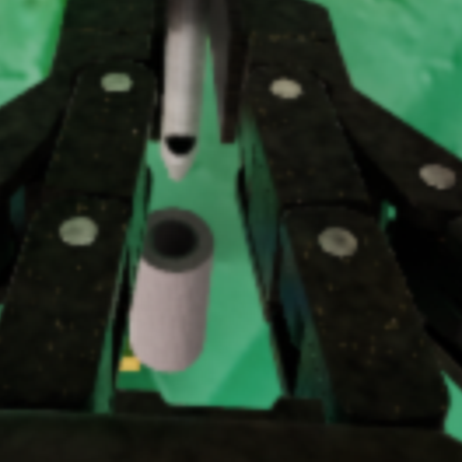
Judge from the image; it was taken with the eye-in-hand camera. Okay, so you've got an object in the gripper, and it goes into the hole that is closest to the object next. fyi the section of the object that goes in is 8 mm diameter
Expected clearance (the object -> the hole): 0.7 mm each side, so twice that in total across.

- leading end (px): [177, 175]
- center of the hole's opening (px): [173, 239]
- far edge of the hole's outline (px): [174, 221]
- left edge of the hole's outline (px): [151, 237]
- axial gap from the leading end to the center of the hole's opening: 15.2 mm
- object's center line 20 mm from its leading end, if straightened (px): [181, 105]
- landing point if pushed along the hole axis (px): [174, 224]
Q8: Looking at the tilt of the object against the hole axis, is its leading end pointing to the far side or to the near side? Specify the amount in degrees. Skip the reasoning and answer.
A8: 4 degrees to the far side
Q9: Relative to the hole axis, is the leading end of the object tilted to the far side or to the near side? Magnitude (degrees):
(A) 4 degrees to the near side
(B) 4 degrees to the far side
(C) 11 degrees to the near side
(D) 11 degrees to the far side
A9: B
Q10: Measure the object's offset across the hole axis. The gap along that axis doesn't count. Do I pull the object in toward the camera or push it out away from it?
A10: Pull it in toward the camera, 4.1 mm.
